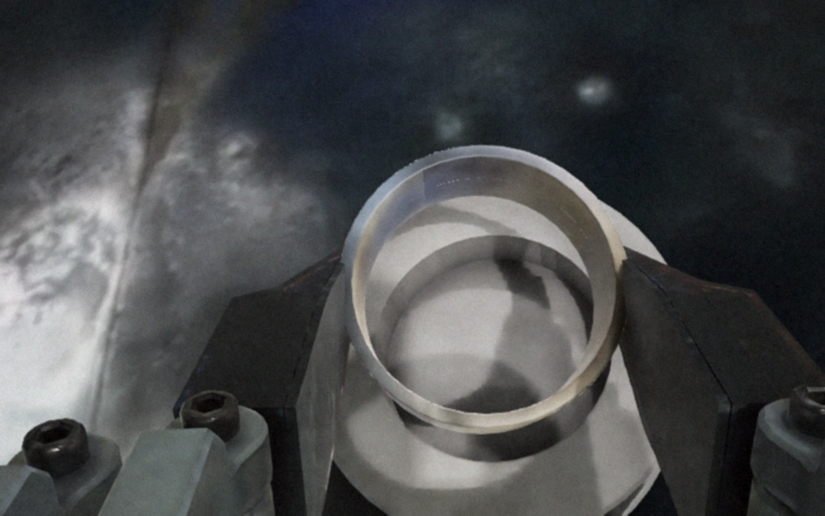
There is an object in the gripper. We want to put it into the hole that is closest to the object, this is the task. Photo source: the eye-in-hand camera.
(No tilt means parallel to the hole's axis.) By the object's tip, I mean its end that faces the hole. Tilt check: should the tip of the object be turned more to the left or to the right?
right
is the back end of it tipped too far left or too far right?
right
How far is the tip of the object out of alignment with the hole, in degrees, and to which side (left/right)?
5 degrees, left
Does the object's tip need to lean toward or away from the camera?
It needs to lean toward the camera.
